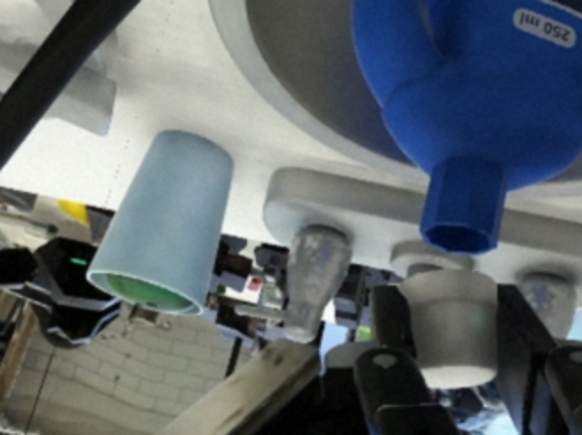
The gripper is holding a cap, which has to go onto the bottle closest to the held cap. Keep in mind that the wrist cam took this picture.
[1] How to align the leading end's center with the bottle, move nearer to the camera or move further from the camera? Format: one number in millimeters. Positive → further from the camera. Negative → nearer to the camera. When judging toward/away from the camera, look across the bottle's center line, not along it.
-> 0.4

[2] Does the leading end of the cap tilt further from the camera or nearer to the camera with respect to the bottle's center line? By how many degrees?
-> further, 4°

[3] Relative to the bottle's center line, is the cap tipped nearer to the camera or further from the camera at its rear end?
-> nearer

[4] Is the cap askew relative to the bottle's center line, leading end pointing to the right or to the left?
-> left

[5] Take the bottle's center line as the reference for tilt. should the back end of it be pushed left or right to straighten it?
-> left

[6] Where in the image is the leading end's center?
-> (445, 289)

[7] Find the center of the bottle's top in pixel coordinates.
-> (457, 239)

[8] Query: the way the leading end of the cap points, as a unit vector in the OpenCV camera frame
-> [0.00, -0.92, 0.39]

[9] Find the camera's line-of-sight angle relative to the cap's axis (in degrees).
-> 67°

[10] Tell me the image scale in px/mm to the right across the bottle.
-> 3.9

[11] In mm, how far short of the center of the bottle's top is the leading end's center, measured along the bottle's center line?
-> 14.2 mm

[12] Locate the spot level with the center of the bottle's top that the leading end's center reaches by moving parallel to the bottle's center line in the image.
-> (455, 238)

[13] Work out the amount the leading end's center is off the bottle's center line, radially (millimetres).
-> 0.7 mm
